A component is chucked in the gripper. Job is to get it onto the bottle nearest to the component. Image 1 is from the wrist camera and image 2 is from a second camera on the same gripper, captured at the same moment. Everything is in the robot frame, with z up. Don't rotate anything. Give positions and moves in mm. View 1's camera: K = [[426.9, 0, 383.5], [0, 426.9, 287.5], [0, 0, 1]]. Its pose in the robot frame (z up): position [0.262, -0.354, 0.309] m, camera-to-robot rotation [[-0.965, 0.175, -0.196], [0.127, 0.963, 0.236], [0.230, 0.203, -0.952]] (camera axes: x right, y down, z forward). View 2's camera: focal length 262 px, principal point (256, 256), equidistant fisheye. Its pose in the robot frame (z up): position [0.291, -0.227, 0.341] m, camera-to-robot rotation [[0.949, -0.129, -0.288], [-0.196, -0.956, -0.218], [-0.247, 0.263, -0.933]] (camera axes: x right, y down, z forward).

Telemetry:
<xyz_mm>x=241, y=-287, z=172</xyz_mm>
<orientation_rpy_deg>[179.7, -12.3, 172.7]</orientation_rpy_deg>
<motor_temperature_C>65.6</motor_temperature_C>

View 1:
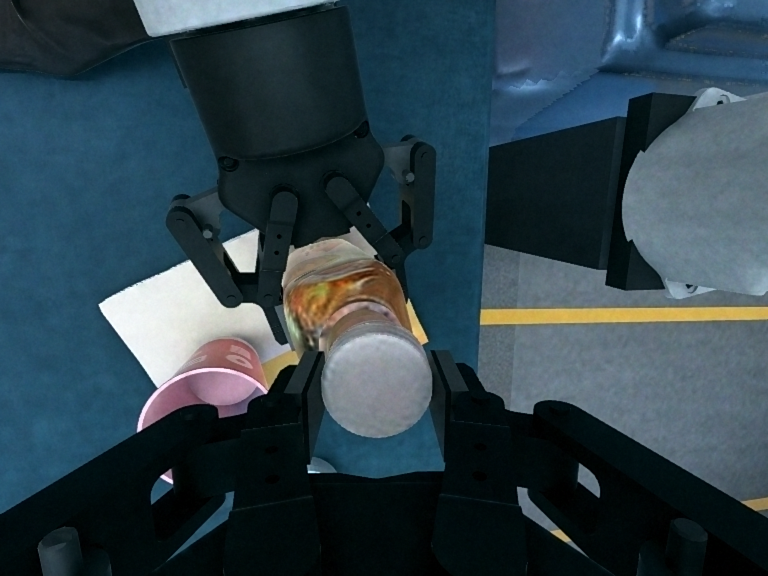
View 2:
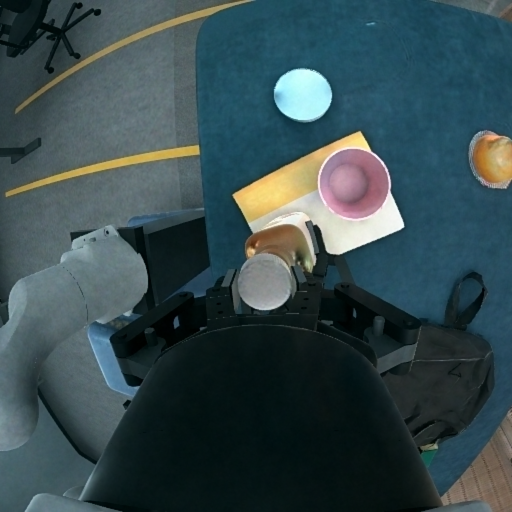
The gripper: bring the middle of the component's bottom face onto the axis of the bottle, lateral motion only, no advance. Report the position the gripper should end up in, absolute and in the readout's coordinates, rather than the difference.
x=241, y=-287, z=172

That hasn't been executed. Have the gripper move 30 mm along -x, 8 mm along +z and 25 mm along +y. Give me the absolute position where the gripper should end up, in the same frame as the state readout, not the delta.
x=211, y=-262, z=180

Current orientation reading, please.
[179.7, -12.3, 172.7]
